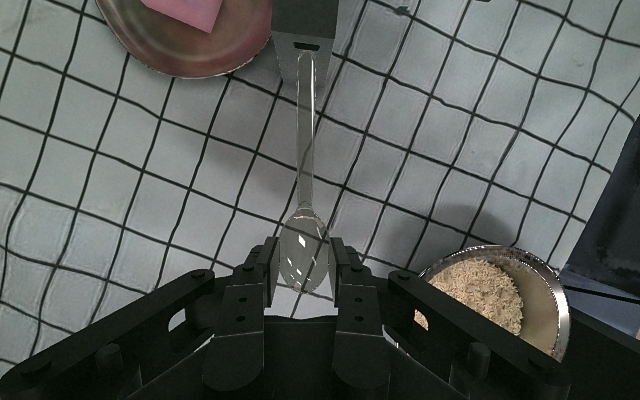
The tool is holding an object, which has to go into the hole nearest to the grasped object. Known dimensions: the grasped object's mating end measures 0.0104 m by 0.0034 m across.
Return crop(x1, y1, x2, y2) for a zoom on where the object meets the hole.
crop(260, 10, 370, 120)
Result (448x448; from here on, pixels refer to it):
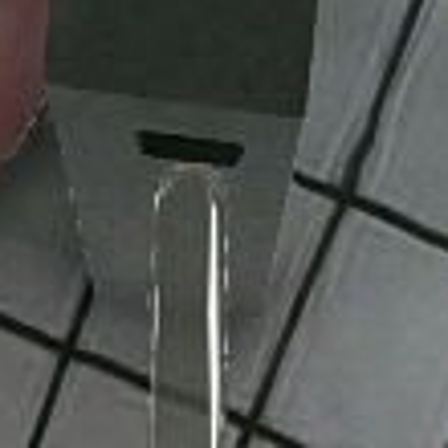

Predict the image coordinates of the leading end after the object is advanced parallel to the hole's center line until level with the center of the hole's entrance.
(193, 139)

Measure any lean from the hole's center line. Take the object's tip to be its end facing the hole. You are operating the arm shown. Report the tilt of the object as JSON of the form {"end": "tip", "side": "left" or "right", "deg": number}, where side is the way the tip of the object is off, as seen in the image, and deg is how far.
{"end": "tip", "side": "left", "deg": 5}

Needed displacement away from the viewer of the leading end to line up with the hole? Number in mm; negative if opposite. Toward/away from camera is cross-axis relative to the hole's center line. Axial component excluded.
+3.1

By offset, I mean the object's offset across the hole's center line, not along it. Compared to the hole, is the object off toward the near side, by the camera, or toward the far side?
Toward the near side, 3.1 mm.

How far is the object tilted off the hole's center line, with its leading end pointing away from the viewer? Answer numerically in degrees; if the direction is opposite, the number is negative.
-1

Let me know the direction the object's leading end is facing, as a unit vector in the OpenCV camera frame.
[0.02, -0.99, -0.11]

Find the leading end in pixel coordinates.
(191, 166)

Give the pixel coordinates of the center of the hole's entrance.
(189, 149)

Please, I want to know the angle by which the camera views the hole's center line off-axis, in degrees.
66
